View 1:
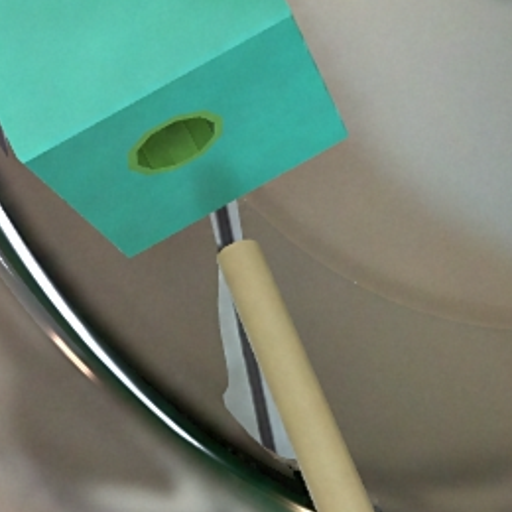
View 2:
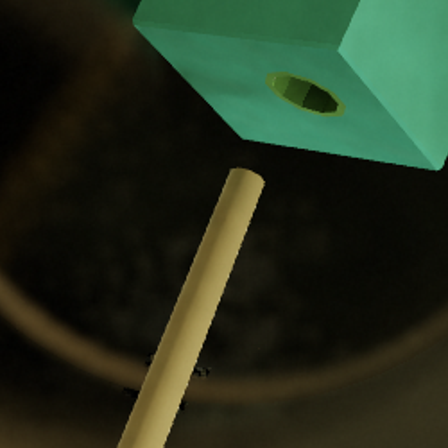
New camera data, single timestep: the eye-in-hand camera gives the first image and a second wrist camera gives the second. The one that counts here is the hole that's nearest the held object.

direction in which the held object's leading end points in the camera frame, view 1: [-0.39, -0.85, 0.35]
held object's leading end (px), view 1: (237, 252)
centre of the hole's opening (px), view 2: (305, 94)
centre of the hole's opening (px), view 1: (175, 143)
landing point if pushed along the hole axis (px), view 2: (286, 92)

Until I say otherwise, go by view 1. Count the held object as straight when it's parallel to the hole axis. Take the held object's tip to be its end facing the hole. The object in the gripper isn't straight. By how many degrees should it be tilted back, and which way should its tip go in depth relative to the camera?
6°, tip toward the camera

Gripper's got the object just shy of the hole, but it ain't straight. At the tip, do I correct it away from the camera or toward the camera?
Toward

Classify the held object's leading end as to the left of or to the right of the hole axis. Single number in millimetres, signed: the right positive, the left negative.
0.4
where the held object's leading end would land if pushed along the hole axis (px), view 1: (185, 153)
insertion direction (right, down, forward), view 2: [0.40, -0.88, 0.26]
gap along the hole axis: 11.7 mm
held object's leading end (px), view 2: (247, 177)
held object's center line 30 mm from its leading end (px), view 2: (157, 404)

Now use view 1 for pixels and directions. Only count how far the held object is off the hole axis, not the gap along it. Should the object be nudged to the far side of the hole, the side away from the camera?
No

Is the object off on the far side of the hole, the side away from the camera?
Yes

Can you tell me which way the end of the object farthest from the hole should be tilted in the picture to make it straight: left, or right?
Right

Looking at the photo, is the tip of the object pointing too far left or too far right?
It's pointing too far right.
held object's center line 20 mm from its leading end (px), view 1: (312, 432)
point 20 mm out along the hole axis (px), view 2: (237, 243)
